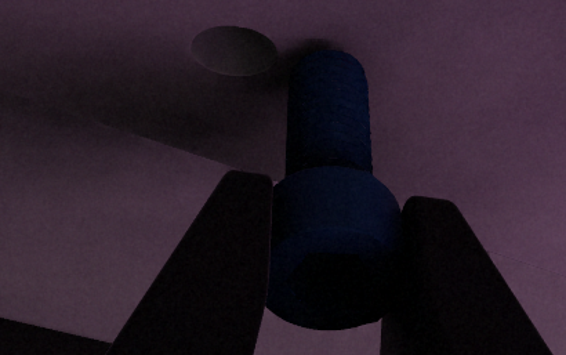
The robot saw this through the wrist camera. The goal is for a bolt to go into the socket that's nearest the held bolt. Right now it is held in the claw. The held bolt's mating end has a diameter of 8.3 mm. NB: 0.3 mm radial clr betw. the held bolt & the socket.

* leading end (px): (327, 81)
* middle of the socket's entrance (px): (234, 52)
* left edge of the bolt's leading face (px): (288, 79)
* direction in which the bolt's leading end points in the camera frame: [-0.02, -0.65, 0.76]
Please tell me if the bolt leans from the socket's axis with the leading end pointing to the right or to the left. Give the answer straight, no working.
left
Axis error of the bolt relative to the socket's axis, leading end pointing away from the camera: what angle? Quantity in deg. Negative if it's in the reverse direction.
+19.4
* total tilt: 19.5 deg
